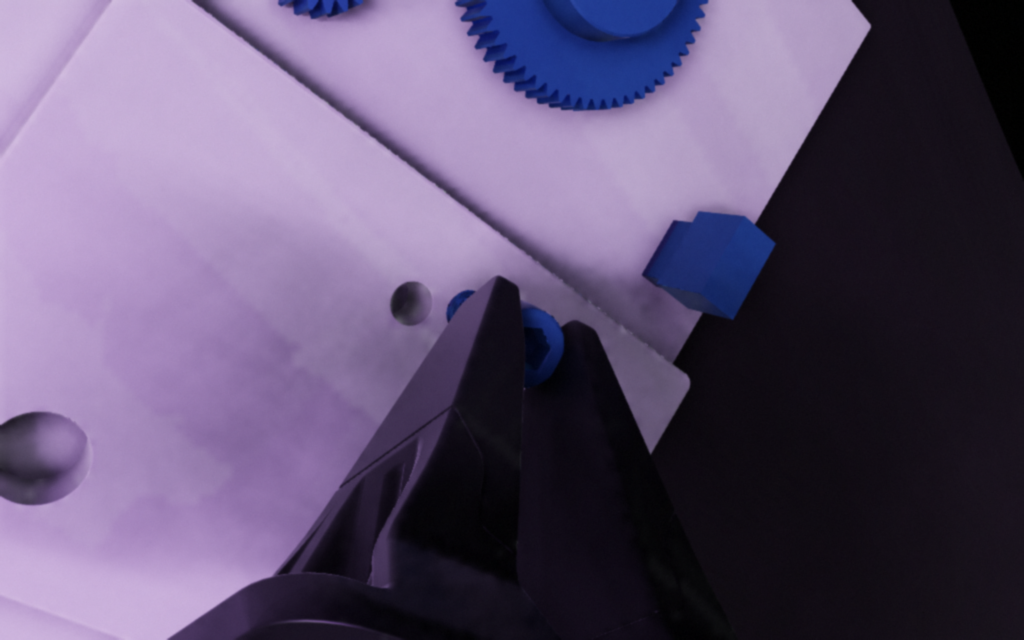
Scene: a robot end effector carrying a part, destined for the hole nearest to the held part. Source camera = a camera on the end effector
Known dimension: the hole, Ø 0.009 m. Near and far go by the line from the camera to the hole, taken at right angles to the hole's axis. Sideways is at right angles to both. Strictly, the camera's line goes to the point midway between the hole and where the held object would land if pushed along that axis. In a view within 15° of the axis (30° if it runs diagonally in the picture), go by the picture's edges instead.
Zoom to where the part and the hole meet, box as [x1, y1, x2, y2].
[380, 200, 540, 360]
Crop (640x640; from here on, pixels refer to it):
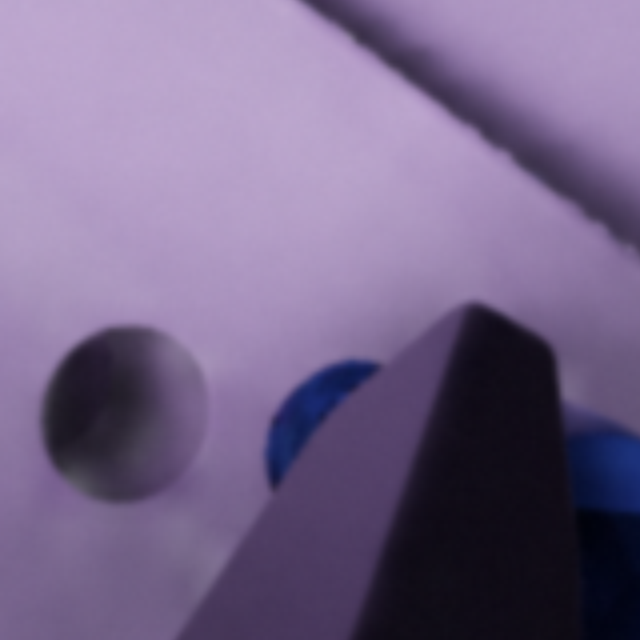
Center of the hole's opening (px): x=128, y=415
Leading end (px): x=347, y=446
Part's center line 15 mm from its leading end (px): x=467, y=515
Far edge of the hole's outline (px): x=203, y=446
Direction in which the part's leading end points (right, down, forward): [-0.38, -0.20, 0.90]
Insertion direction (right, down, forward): [-0.46, -0.17, 0.87]

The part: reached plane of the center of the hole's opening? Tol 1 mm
No
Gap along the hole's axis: 22.3 mm
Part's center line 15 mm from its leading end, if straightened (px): x=495, y=505
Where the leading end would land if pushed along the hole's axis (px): x=166, y=373

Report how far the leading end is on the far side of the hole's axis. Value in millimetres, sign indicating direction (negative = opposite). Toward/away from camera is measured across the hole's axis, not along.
1.1

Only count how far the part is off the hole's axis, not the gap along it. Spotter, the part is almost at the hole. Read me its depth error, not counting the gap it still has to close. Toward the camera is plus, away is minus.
-1.1 mm

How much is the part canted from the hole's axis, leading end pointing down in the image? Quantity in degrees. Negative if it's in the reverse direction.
-3

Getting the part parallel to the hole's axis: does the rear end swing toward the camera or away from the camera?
Away

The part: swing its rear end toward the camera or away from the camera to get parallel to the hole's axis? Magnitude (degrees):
Away, 4 deg
